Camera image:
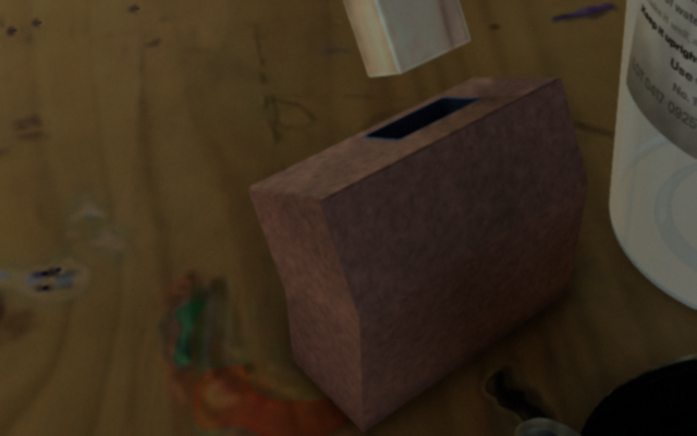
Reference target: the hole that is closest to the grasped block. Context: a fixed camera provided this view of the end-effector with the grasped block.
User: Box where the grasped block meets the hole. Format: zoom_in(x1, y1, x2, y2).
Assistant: zoom_in(340, 0, 580, 240)
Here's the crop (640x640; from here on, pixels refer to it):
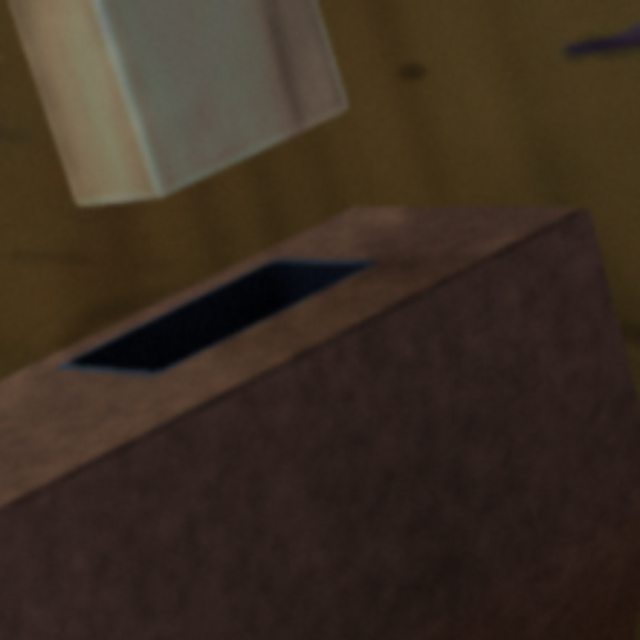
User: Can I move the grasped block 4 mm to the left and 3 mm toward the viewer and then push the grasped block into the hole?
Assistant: No. Swing the grasped block's tail end 2 degrees toward the viewer, pivoting on its leading end. Turn it 3 degrees clockwise, as seen from its tail end. Then make that move, and guide it straight in.
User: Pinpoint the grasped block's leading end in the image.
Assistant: (214, 159)
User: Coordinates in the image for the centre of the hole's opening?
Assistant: (217, 314)
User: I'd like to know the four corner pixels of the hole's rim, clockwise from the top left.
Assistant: (65, 364), (271, 262), (370, 265), (158, 371)
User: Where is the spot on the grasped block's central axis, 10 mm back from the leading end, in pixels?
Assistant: (182, 59)
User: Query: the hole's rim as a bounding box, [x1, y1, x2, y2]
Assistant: [65, 262, 370, 371]
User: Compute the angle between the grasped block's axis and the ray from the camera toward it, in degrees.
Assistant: 81
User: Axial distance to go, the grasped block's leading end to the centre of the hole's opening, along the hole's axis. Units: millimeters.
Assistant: 14 mm
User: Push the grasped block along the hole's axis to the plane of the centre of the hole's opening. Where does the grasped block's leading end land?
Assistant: (254, 295)
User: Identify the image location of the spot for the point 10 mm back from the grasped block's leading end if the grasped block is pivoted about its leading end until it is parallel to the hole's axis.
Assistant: (184, 59)
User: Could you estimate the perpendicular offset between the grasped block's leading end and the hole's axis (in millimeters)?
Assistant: 5
